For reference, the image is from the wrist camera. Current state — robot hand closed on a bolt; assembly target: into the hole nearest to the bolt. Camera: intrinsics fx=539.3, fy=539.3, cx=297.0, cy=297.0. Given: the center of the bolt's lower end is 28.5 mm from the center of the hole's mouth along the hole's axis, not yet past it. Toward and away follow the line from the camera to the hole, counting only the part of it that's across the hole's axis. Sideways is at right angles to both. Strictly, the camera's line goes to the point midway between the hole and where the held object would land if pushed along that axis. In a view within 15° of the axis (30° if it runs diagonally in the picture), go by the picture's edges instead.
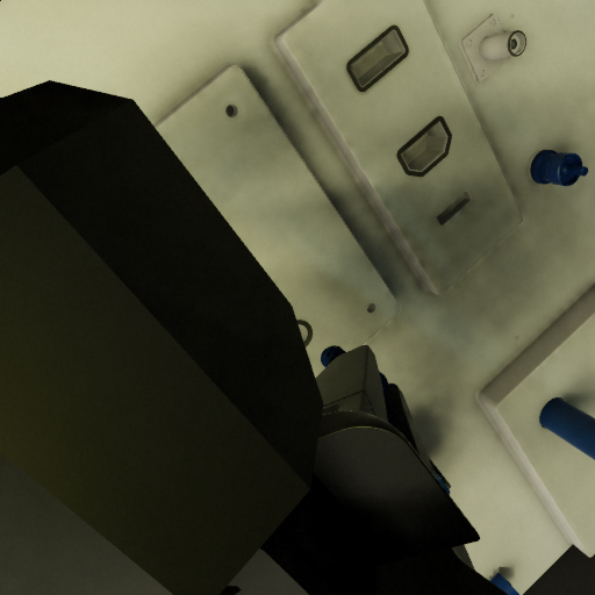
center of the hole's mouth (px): (297, 335)
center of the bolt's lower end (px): (332, 356)
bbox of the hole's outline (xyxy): [286, 324, 308, 346]
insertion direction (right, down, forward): [-0.37, -0.30, 0.88]
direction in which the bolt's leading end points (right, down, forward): [-0.30, -0.24, 0.92]
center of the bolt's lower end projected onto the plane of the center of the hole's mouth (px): (298, 326)

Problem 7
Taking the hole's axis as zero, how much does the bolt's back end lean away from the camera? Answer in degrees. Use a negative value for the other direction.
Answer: -6
